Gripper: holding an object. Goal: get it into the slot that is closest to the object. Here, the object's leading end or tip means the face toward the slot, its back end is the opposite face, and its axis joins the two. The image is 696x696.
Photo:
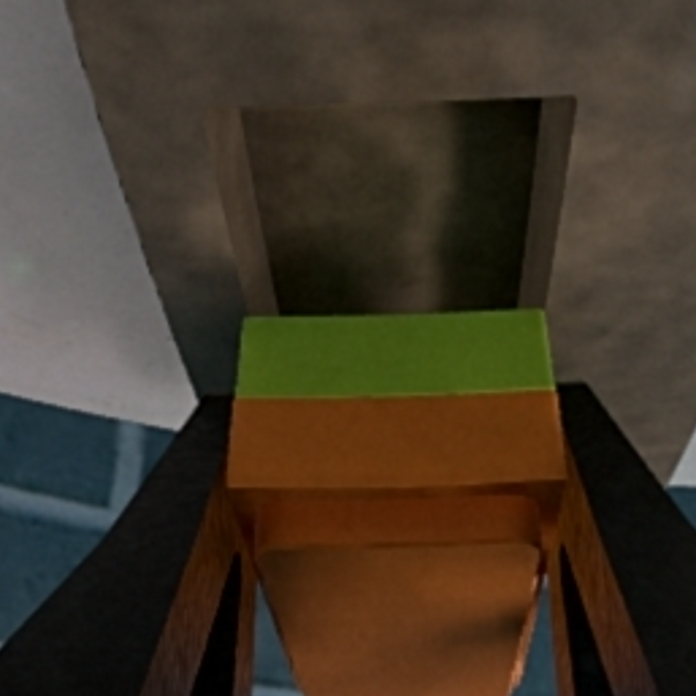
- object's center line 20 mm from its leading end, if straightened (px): [404, 620]
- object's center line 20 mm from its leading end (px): [403, 614]
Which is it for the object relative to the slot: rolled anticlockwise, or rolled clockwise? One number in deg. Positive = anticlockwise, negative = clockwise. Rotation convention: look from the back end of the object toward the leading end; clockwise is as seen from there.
0
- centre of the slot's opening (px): [397, 315]
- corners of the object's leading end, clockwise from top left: [242, 316], [544, 307], [508, 565], [303, 571]
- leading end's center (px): [400, 469]
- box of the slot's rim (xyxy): [200, 94, 578, 446]
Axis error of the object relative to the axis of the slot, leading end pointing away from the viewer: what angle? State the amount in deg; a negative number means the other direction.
6
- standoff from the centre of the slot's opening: 5.7 mm
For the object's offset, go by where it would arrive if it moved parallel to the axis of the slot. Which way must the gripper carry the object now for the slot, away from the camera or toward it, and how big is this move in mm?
Toward the camera, 27.1 mm.
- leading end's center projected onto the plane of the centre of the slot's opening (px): [399, 429]
